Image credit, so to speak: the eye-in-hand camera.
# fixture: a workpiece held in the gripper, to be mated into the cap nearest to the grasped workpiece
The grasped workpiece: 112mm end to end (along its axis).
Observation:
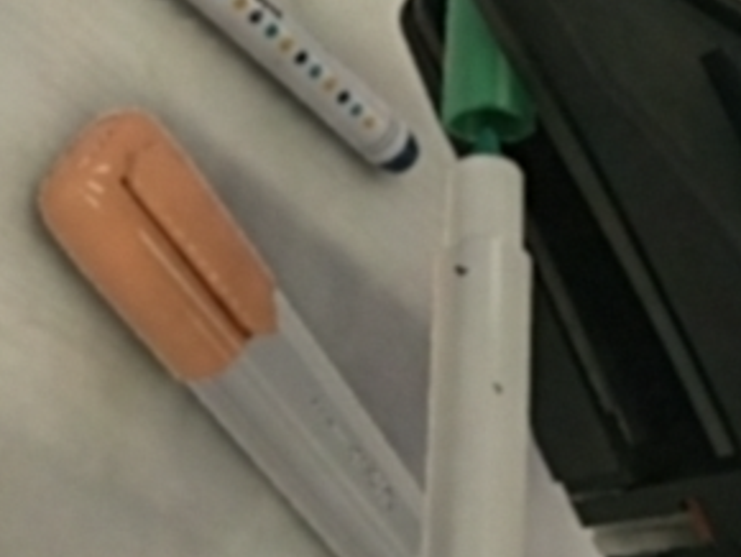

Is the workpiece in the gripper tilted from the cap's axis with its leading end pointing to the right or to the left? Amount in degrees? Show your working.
Leading end at (486, 129)
50 mm back along its center line: (476, 499)
If it were straight, that would be at (470, 504)
The difference has a component of 5.4 px to the right
At about 8.25 px/mm, that's 5.4 / 8.25 = 0.7 mm
Its tail end leans asin(0.7 / 50) = 1° that way, so its leading end points to the left
Answer: 1° left
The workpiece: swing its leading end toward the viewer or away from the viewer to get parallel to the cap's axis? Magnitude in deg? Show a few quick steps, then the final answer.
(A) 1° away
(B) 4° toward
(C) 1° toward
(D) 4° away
If it were straight, the workpiece would be seen about 65° from end-on
It's seen about 61° from end-on
Its tail end leans 65 - 61 = 4° toward the viewer, so its leading end points away from the viewer
Answer: B
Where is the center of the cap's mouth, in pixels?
(488, 124)
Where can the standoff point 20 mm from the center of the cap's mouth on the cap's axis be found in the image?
(482, 266)
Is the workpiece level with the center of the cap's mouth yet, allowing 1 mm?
Yes
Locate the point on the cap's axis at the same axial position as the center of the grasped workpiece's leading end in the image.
(488, 129)
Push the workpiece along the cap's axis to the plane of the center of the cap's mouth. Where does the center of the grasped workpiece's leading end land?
(486, 124)
